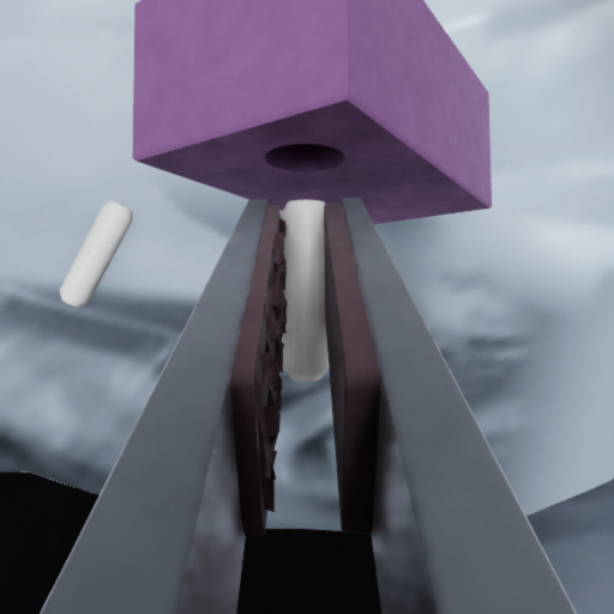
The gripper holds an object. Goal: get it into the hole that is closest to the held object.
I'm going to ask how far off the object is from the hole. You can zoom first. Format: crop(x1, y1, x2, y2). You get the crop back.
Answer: crop(100, 110, 450, 460)
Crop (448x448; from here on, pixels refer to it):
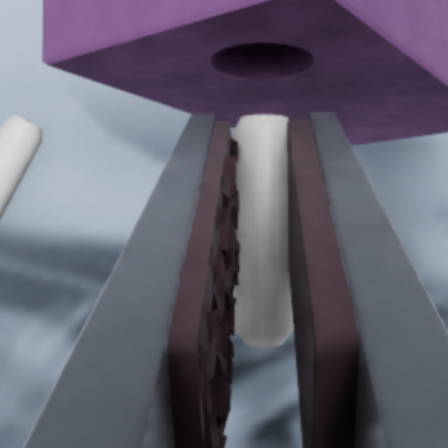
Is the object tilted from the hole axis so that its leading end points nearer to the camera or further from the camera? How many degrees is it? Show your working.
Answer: If it were straight, the object would be seen about 75° from end-on
It's seen about 82° from end-on
Its back end leans 82 - 75 = 7° further from the camera, so its leading end points nearer to the camera
Final answer: nearer, 7 degrees
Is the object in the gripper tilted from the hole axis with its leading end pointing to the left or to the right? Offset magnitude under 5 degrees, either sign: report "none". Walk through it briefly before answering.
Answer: Leading end at (264, 114)
30 mm back along its center line: (263, 325)
If it were straight, that would be at (265, 327)
The difference has a component of 1.4 px to the left
At about 7.08 px/mm, that's 1.4 / 7.08 = 0.2 mm
Its back end leans asin(0.2 / 30) = 0° that way
Final answer: none
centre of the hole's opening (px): (262, 61)
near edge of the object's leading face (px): (264, 110)
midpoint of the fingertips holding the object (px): (263, 185)
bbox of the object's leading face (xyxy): [236, 110, 291, 118]
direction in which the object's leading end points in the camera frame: [0.00, -1.00, -0.05]
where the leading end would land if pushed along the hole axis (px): (263, 61)
